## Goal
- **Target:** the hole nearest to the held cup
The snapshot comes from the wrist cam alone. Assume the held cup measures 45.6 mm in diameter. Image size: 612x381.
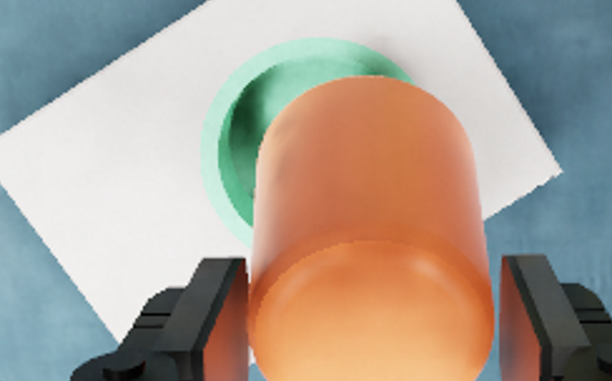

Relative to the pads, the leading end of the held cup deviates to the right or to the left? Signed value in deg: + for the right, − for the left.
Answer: 0
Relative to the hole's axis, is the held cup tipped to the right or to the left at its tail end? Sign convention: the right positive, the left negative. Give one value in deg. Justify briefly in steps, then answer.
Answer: Leading end at [366, 174]
50 mm back along its center line: [363, 327]
If it were straight, that would be at [364, 254]
The difference has a component of 1.8 px to the left
At about 6.3 px/mm, that's 1.8 / 6.3 = 0.3 mm
Its tail end leans asin(0.3 / 50) = 0° that way
Answer: 0
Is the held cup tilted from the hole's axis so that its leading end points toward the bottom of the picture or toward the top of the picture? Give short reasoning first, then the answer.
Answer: Leading end at [366, 174]
50 mm back along its center line: [363, 327]
If it were straight, that would be at [364, 254]
The difference has a component of 77.0 px toward the bottom of the picture
At about 5.99 px/mm, that's 77.0 / 5.99 = 12.9 mm
Its tail end leans asin(12.9 / 50) = 15° that way, so its leading end points toward the top of the picture
Answer: Up
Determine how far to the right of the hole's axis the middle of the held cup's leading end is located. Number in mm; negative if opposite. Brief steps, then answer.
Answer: Leading end at [366, 174], hole at [320, 156]
Gap along the axis ≈ 17.1 mm
Pushed straight in, it lands at [367, 155]
Its miss has a component of 47.0 px to the right
Scale that way ≈ 4.41 px/mm
Offset = 47.0 / 4.41 = 10.7 mm
Answer: 10.7
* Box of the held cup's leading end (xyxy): [257, 74, 475, 265]
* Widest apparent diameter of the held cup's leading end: 218 px
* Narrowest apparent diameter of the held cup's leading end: 190 px
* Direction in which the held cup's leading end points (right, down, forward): [-0.03, -0.41, 0.91]
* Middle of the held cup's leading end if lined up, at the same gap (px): [315, 175]
